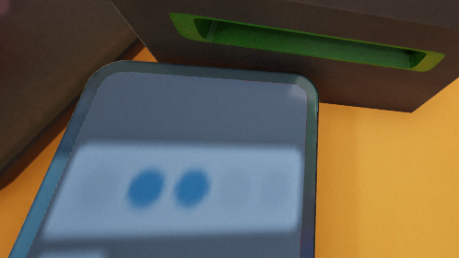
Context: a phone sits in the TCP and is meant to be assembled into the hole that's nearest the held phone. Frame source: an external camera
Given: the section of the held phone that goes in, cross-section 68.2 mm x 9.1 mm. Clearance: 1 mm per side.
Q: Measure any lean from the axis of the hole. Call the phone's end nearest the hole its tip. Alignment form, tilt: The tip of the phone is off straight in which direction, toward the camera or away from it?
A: The tip is off straight by 2.9° toward the camera.
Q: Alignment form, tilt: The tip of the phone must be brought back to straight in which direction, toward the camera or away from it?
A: The tip must be brought back 2.9° away from the camera.
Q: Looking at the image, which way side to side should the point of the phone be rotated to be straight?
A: Right
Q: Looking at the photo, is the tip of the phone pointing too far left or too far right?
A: It's pointing too far left.
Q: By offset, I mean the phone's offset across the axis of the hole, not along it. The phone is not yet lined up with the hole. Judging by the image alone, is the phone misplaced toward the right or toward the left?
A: Toward the left
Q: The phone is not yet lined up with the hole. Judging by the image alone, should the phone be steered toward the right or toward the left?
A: Toward the right
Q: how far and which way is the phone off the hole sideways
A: 28.0 mm left
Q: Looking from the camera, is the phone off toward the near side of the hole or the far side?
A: Far side
